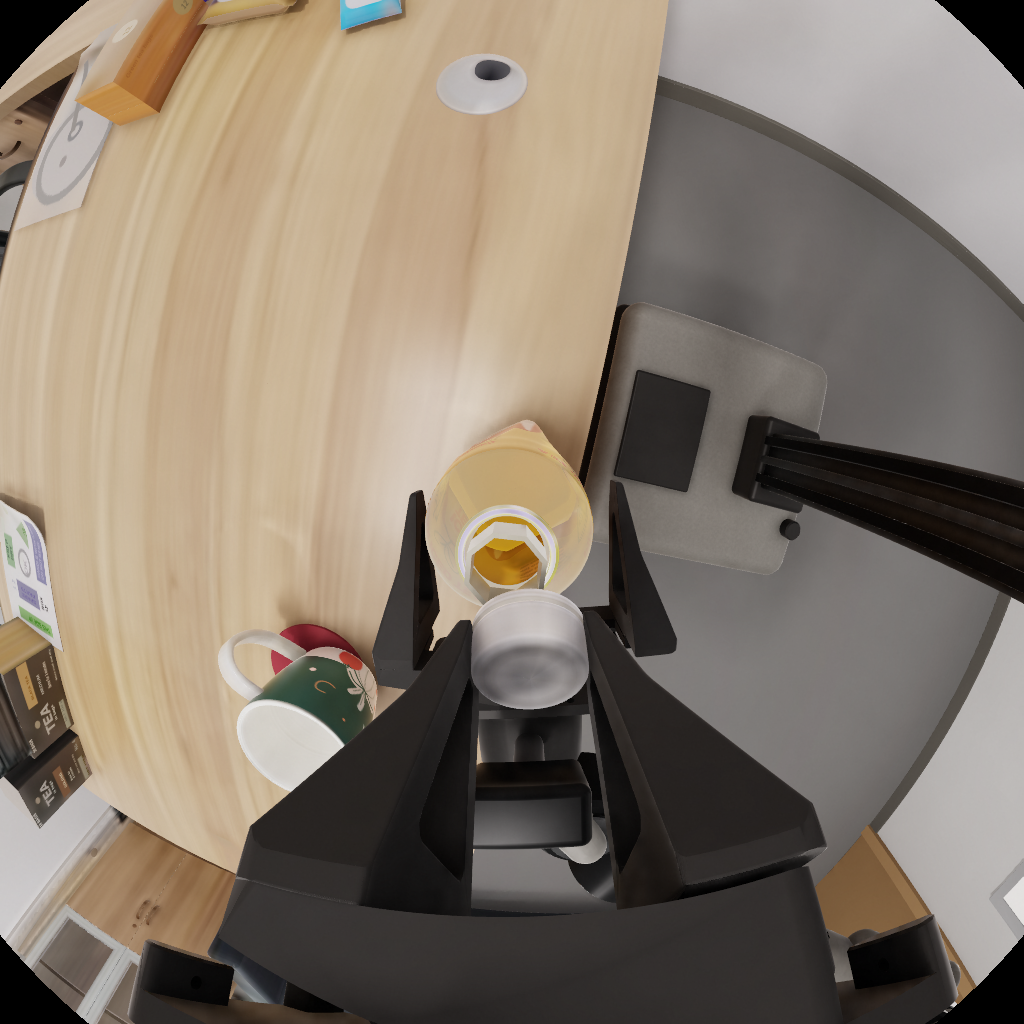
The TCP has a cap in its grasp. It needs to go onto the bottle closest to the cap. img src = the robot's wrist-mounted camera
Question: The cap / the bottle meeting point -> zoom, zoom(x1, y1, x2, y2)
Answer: zoom(440, 500, 670, 730)
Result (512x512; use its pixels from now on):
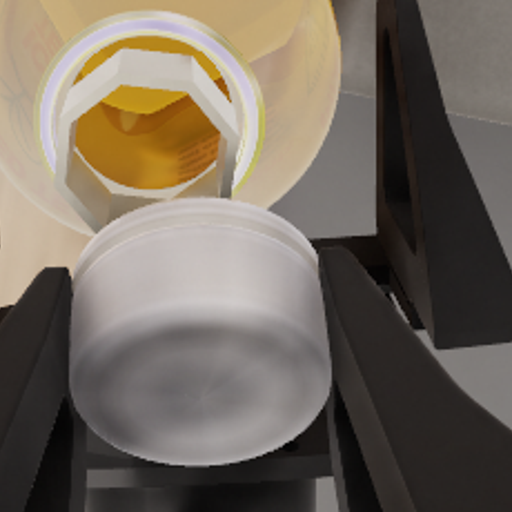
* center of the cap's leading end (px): [197, 292]
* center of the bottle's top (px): [145, 163]
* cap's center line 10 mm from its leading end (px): [199, 355]
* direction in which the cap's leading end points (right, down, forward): [0.00, -0.51, 0.86]
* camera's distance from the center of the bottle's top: 12.7 cm
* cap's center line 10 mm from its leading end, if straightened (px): [199, 334]
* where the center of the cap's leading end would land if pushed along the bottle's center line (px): [196, 252]
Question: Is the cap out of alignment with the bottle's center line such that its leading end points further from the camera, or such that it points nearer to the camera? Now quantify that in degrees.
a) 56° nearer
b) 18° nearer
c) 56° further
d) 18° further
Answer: b
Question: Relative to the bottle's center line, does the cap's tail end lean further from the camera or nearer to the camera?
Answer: further
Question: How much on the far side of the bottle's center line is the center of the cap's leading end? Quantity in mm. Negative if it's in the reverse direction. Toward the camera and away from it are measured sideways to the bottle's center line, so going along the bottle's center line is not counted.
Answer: 12.3
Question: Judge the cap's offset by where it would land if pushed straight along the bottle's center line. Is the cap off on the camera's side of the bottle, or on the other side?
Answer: the other side
